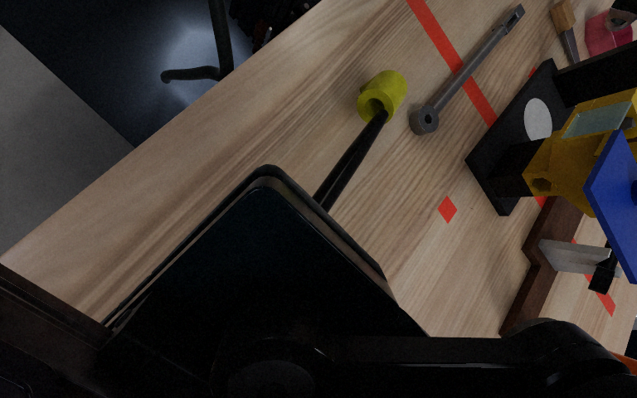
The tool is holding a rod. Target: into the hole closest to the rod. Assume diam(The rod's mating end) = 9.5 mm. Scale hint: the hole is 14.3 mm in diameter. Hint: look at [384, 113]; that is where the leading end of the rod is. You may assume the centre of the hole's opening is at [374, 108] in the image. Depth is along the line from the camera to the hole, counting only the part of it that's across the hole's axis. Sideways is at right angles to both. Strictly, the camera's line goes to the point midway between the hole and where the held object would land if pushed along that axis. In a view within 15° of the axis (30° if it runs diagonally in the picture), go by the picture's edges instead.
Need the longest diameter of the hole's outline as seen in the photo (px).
21 px
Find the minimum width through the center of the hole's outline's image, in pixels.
19 px
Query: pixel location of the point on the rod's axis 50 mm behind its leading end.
[350, 161]
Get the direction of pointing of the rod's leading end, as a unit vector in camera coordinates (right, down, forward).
[0.50, -0.71, 0.50]
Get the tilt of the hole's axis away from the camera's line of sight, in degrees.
33°
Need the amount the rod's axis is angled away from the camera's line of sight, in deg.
38°
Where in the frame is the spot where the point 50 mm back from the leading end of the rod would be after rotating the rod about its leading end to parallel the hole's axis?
[353, 156]
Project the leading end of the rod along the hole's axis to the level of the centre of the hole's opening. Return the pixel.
[386, 109]
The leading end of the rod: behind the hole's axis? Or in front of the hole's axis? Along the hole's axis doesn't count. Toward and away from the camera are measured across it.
In front
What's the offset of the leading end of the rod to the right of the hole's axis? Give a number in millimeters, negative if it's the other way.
+7
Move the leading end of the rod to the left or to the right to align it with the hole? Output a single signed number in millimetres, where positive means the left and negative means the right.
+7
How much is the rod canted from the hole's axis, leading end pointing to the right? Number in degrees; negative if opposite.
0
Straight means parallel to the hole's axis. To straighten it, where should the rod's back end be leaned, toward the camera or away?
It should be leaned toward the camera.
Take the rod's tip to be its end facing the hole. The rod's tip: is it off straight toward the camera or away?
Toward, by 5°.
